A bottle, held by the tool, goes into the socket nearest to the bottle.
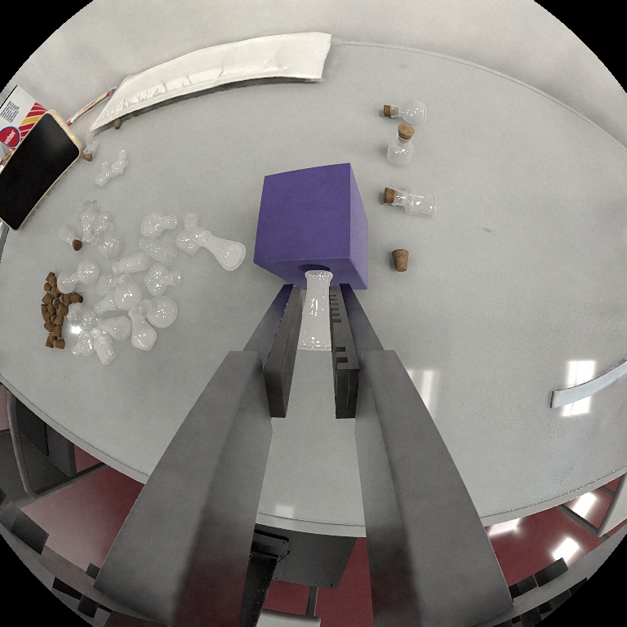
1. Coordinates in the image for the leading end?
(319, 272)
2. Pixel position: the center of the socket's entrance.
(313, 268)
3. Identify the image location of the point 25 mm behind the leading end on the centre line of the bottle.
(315, 340)
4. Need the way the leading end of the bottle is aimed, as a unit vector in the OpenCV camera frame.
[0.05, -0.99, 0.10]
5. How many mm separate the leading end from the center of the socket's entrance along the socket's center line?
0 mm
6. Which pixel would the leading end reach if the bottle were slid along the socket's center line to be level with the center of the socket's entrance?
(319, 271)
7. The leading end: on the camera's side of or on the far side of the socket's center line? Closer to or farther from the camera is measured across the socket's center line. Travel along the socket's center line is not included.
far side
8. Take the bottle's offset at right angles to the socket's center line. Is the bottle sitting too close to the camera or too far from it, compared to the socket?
Too far
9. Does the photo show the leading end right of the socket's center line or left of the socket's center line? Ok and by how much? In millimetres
right, 2 mm
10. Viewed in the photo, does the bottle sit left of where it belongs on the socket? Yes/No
No
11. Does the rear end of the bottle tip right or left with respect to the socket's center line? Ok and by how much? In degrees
0°
